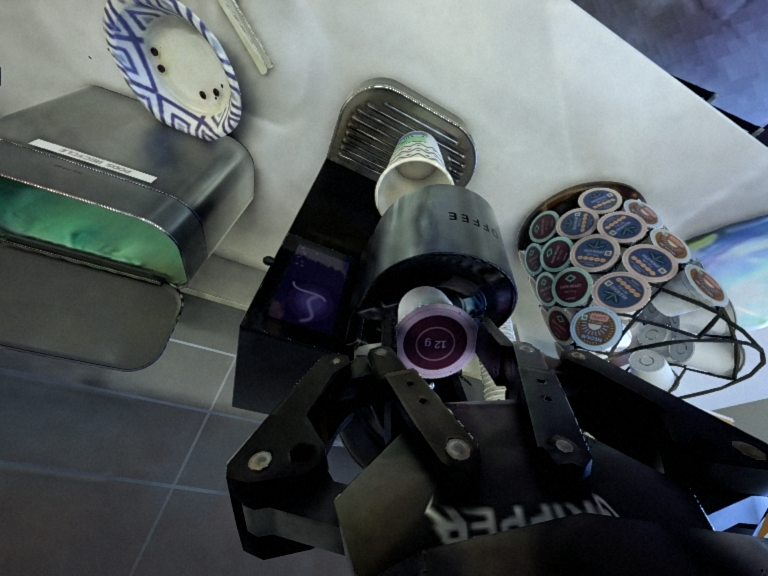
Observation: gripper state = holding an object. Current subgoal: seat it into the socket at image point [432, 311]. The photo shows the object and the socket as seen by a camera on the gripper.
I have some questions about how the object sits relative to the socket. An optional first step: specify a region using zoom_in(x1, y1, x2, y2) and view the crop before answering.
zoom_in(280, 190, 490, 400)
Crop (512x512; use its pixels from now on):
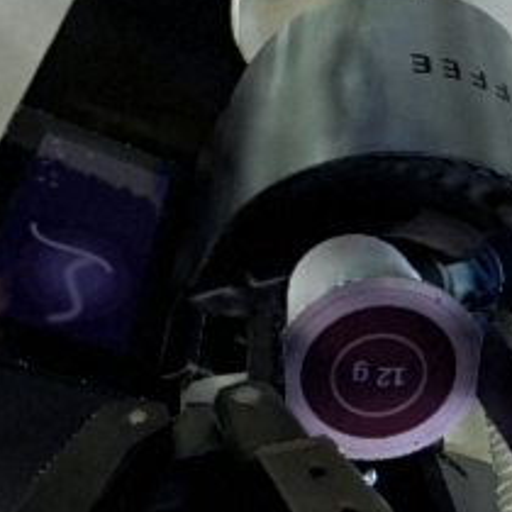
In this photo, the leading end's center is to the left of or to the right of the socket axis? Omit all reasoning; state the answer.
Left
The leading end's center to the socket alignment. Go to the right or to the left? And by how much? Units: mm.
Right, 7 mm
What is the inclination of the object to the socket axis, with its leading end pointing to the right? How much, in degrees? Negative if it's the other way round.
-9
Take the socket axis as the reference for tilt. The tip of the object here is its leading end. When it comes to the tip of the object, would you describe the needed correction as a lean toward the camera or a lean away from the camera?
Toward
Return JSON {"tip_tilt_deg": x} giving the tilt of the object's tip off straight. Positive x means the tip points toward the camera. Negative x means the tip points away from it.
{"tip_tilt_deg": -26}
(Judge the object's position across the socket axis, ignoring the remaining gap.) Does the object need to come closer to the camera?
No.
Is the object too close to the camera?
Yes.
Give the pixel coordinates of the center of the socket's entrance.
(372, 296)
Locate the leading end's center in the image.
(350, 291)
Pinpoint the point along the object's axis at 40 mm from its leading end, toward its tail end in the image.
(375, 364)
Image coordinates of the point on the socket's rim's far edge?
(372, 340)
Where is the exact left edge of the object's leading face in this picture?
(288, 295)
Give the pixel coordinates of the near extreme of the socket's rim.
(372, 243)
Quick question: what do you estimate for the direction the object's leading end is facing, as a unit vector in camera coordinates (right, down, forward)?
[-0.02, -0.38, 0.93]
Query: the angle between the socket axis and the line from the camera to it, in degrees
53 degrees
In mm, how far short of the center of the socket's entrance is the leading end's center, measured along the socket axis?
18 mm
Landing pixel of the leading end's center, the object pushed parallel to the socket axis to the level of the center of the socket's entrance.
(350, 244)
